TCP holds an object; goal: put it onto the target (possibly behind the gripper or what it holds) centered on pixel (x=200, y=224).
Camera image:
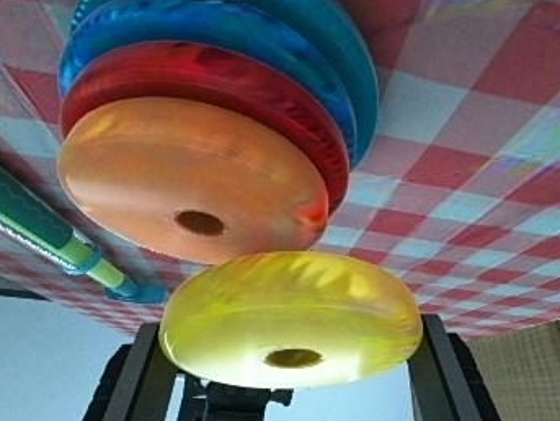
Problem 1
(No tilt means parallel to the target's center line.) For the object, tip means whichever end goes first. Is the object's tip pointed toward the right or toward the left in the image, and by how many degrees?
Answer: Toward the left, 3°
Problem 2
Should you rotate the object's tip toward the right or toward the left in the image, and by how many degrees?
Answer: Toward the right, 3°
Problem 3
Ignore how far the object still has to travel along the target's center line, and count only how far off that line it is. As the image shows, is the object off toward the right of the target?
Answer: Yes
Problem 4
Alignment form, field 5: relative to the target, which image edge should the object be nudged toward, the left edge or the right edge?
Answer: Left edge
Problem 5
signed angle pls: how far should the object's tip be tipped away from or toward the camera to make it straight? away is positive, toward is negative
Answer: -12°
